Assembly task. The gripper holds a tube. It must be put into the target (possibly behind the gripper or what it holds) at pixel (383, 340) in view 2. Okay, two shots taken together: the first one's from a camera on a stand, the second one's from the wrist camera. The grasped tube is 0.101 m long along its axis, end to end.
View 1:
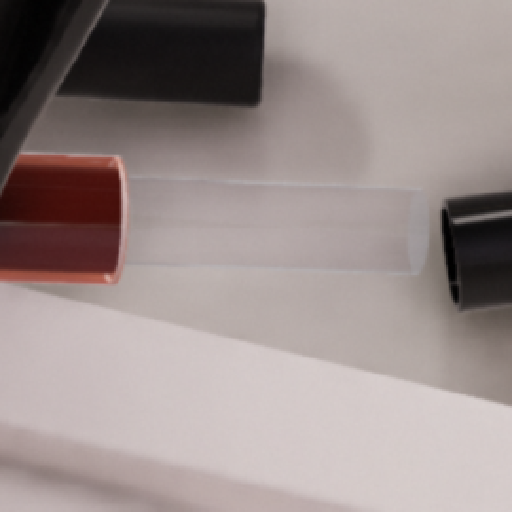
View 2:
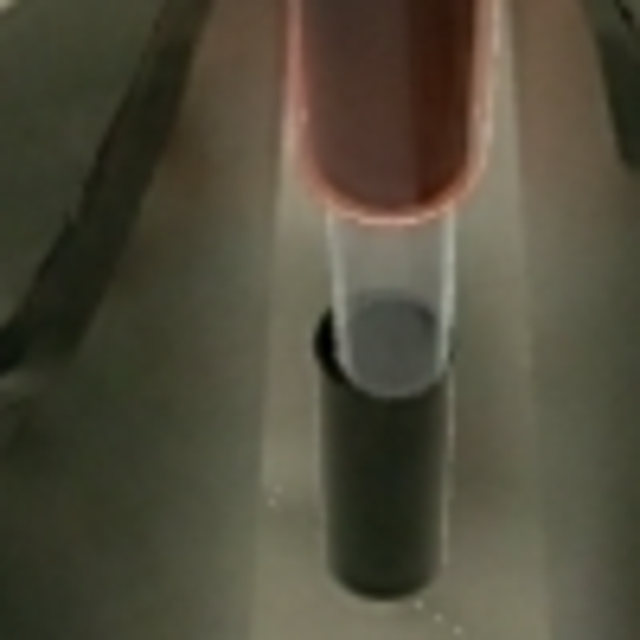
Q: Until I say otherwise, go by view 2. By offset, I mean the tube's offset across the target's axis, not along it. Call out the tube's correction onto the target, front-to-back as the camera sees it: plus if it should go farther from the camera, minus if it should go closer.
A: +4 mm
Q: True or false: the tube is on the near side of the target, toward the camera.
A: True
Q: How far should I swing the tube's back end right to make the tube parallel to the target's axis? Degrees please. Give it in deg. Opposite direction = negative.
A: 1
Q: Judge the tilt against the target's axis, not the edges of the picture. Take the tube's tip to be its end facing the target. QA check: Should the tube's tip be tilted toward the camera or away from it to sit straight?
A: The tip should be tilted 13° toward the camera.
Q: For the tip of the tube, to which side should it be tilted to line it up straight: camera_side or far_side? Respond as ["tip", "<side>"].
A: ["tip", "camera_side"]
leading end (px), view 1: [418, 231]
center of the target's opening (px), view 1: [450, 256]
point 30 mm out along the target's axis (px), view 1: [198, 289]
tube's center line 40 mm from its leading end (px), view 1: [81, 219]
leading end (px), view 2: [393, 347]
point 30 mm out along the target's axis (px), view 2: [384, 117]
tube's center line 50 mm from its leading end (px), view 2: [389, 36]
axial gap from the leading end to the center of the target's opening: 4 mm
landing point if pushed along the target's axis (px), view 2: [393, 371]
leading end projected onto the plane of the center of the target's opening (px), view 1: [448, 227]
